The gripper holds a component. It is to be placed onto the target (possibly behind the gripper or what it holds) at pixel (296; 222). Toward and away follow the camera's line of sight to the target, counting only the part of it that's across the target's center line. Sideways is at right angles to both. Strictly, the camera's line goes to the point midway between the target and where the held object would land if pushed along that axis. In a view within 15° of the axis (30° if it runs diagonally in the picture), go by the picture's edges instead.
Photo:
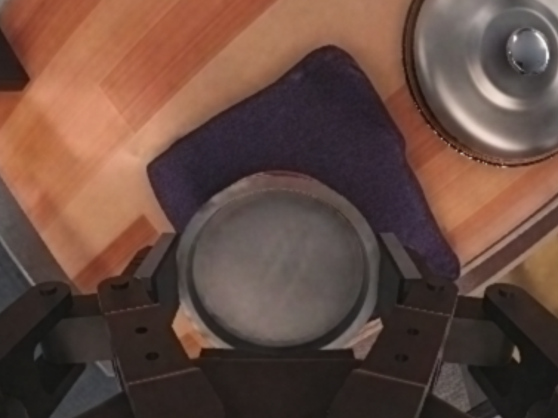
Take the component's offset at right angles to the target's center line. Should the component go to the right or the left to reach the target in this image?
The right
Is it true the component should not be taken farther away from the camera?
Yes
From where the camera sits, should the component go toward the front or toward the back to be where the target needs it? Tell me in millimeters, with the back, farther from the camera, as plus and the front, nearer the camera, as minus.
-9.6 mm
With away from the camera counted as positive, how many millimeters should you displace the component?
-9.6 mm
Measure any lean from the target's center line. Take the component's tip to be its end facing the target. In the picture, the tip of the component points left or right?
left
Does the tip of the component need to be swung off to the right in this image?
Yes.
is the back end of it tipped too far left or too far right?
right
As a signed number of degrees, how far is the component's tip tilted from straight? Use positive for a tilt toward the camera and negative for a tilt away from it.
-7°
